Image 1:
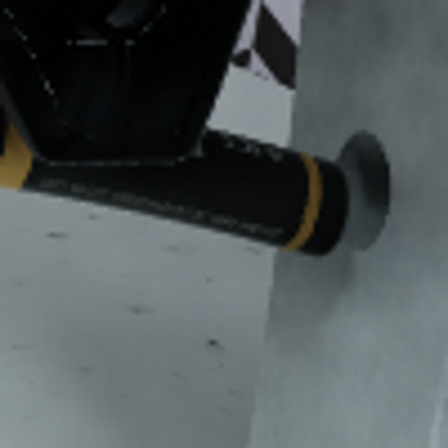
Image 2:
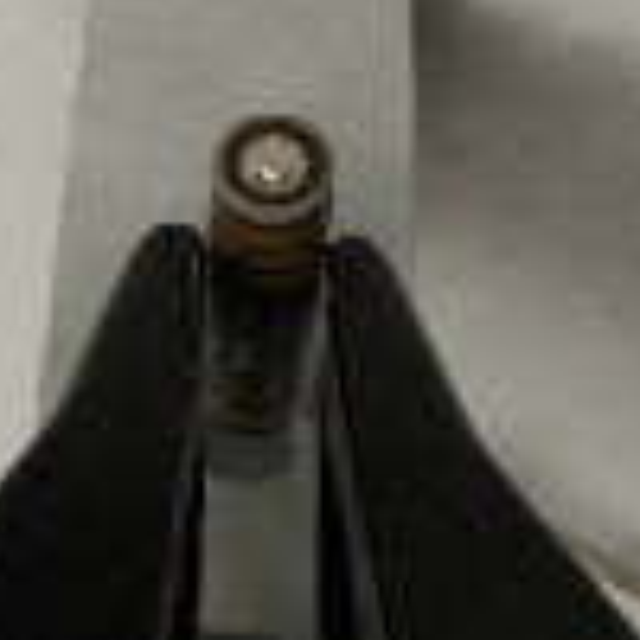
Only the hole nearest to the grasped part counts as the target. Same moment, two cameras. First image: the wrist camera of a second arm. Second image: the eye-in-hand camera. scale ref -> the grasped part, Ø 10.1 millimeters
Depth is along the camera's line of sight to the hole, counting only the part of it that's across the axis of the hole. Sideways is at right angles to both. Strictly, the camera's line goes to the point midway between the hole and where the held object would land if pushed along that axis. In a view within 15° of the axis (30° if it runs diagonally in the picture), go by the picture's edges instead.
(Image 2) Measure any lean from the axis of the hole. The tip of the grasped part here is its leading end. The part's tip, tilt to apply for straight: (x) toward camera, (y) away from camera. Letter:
x
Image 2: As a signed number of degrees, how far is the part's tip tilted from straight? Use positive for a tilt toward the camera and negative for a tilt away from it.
-5°
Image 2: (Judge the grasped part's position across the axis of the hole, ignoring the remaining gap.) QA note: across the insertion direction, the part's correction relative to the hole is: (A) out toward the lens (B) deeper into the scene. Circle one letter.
A
